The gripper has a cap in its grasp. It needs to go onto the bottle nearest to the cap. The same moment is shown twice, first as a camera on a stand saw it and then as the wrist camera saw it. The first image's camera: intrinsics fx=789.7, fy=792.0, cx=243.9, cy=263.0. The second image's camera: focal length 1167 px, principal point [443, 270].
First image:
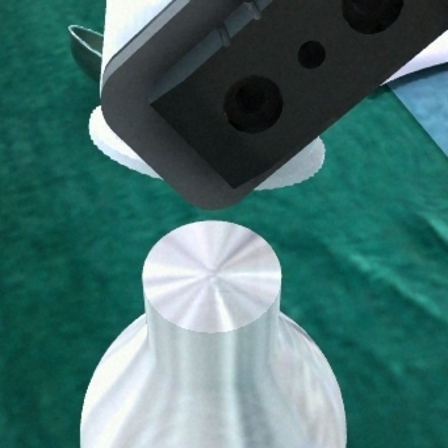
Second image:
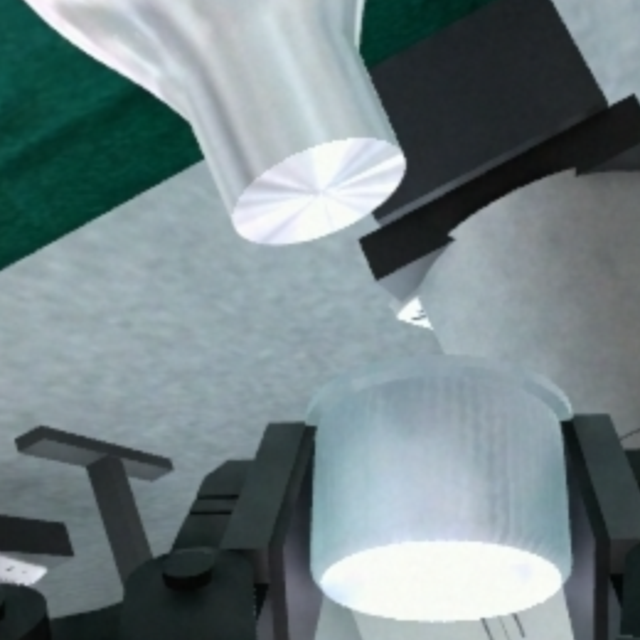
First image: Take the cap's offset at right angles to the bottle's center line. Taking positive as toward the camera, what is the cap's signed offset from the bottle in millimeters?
+2.6 mm
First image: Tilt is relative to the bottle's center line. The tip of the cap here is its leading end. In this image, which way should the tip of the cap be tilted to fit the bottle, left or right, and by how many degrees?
Right, 9 degrees
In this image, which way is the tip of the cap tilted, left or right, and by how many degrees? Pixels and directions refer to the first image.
Left, 9 degrees
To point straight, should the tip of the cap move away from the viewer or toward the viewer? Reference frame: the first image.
away
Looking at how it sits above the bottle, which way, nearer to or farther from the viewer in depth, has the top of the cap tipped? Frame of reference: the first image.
Away from the viewer
